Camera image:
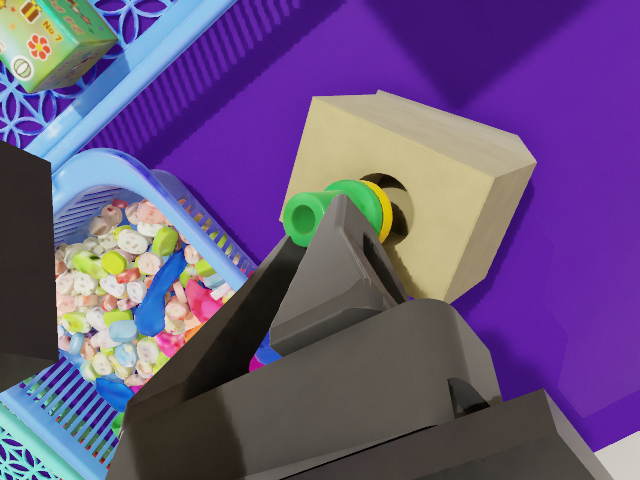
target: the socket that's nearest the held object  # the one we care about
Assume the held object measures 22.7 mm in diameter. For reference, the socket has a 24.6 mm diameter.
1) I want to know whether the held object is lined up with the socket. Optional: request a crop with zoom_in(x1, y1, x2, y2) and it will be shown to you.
zoom_in(290, 120, 470, 300)
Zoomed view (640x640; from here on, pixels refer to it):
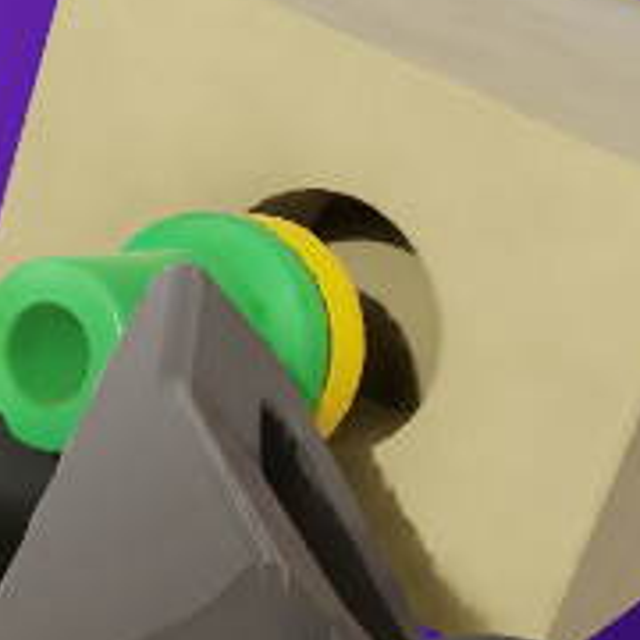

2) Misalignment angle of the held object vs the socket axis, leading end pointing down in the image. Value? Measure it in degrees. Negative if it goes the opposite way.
8

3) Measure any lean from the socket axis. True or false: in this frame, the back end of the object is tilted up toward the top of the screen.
True

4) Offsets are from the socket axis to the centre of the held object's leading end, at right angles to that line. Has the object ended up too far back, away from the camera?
Yes

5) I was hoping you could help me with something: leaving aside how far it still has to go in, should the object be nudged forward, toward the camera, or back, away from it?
forward
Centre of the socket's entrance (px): x=317, y=323
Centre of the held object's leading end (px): x=256, y=340
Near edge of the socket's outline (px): x=433, y=283
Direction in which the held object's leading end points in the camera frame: [0.58, -0.07, 0.81]

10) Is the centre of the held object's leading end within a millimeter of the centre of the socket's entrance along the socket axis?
No
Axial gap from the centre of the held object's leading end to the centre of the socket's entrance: 6.9 mm
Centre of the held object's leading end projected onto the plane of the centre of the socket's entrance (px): x=293, y=327
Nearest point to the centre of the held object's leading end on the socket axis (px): x=280, y=336
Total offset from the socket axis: 2.6 mm
